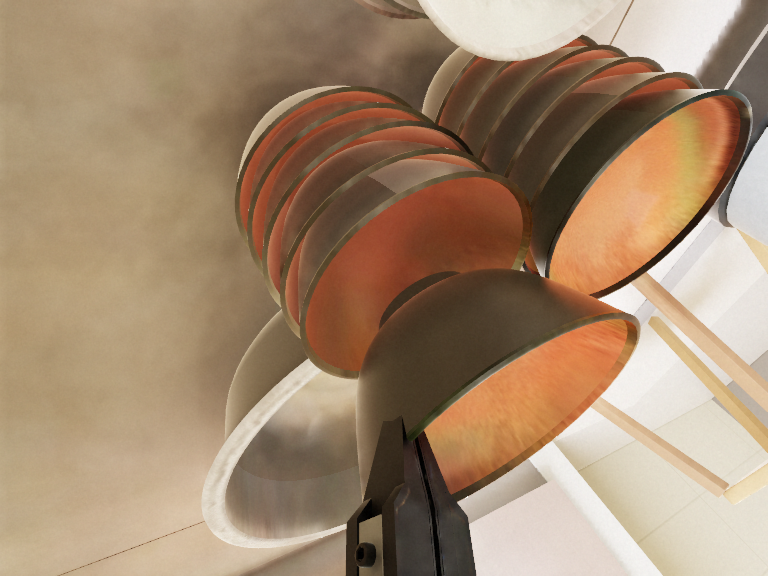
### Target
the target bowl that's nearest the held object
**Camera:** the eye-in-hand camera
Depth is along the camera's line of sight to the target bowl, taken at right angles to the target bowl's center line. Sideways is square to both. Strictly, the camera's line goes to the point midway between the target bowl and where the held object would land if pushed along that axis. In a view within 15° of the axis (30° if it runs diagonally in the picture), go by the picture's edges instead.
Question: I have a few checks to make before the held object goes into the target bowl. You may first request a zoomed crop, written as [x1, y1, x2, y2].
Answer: [230, 60, 610, 440]
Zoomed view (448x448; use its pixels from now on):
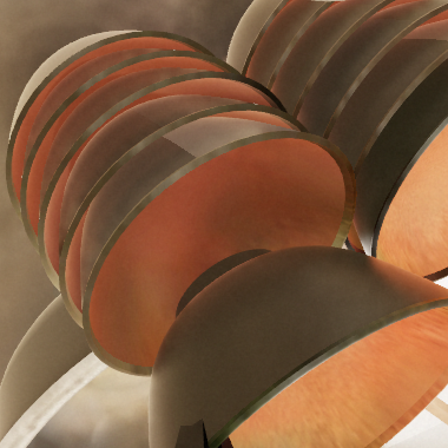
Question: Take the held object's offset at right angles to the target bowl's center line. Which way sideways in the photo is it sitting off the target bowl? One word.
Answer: left
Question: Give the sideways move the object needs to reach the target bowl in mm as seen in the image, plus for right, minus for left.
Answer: +5.3 mm
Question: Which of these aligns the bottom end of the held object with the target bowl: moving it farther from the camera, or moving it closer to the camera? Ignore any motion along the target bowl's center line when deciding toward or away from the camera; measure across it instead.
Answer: closer
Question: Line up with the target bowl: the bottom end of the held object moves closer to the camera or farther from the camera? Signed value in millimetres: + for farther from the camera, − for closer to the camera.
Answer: -5.2
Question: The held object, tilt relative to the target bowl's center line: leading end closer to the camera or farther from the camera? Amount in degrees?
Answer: 0.0°
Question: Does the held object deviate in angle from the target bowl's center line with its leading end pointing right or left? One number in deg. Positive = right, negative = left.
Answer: 2.2
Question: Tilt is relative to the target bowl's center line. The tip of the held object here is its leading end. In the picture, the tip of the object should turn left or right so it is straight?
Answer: left
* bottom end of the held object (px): [231, 296]
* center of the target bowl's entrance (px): [230, 273]
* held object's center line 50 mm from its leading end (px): [304, 397]
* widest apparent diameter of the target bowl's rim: 304 px
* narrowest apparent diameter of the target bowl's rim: 175 px
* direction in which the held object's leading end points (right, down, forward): [-0.44, -0.66, 0.61]
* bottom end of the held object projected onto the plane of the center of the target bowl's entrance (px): [224, 287]
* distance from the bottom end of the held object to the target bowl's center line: 7.5 mm
